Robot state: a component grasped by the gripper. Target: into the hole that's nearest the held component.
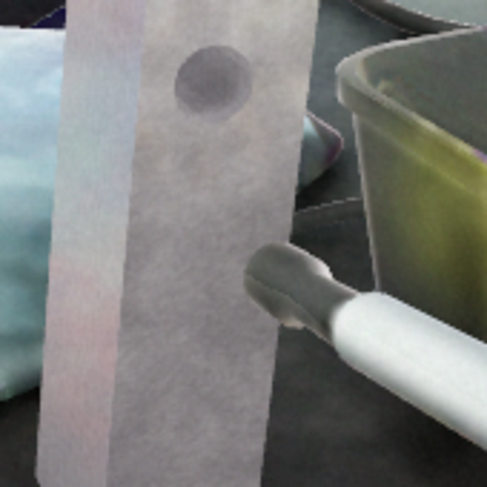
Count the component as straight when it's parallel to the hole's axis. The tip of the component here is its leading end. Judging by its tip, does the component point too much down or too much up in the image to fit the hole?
down
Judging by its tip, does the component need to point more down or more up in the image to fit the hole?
up
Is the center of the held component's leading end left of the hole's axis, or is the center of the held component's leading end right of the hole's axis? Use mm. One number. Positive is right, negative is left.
-5
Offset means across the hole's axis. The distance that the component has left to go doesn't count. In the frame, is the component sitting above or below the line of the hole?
Below
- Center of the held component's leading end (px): (272, 274)
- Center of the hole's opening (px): (213, 85)
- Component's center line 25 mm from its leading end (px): (461, 381)
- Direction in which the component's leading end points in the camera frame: [-0.39, -0.11, 0.91]
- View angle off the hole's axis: 29.3°
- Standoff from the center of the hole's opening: 25 mm
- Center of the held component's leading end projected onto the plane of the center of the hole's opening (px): (168, 164)
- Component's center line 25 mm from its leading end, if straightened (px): (433, 445)
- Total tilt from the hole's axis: 10.6°
